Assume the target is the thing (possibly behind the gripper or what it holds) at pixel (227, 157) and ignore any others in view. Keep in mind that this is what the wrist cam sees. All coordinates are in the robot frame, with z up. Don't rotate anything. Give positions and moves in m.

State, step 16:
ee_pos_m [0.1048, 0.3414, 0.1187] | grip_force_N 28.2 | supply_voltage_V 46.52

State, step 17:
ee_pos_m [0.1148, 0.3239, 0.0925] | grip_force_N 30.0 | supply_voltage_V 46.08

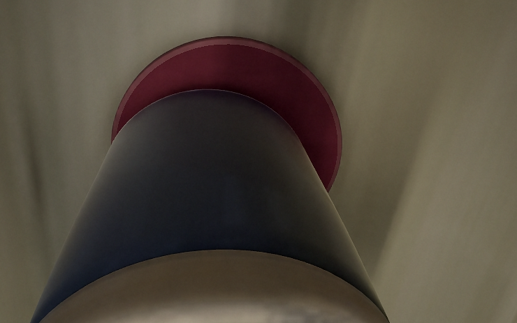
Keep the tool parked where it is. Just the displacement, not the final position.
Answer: [0.0000, 0.0000, 0.0000]
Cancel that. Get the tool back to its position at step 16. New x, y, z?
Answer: [0.1048, 0.3414, 0.1187]
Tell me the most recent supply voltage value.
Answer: 46.08 V
